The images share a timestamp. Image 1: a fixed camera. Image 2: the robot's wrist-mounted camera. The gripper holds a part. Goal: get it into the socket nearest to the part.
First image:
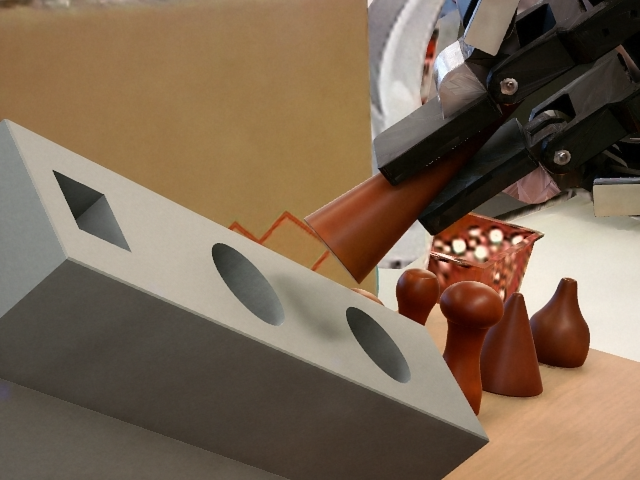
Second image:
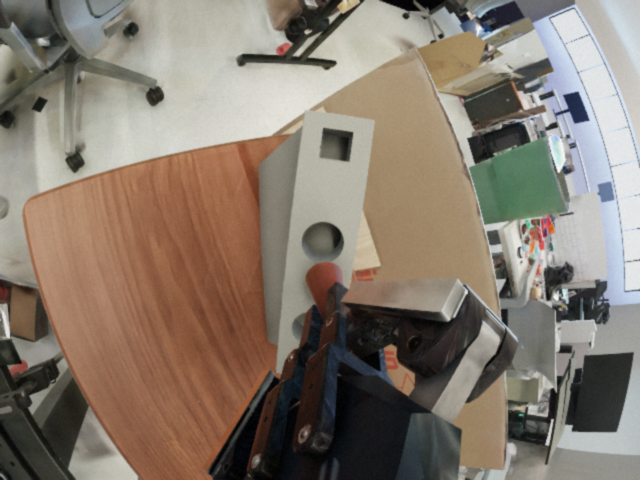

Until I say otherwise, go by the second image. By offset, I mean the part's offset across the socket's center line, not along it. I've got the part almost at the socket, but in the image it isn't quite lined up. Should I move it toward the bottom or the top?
top

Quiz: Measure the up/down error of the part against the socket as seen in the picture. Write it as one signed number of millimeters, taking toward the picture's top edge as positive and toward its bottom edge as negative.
-19.0 mm

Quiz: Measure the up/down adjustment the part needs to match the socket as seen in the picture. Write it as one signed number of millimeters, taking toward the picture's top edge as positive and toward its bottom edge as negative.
+19.0 mm

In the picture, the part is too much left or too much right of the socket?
Too much right

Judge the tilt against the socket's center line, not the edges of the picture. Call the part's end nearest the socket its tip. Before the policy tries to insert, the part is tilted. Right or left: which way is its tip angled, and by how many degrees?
Left, 8.1 degrees

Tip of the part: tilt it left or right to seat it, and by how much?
Right by 8.1°

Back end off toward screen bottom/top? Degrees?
Toward screen bottom, 16.3°

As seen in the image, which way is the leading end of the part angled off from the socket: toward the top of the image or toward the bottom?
top
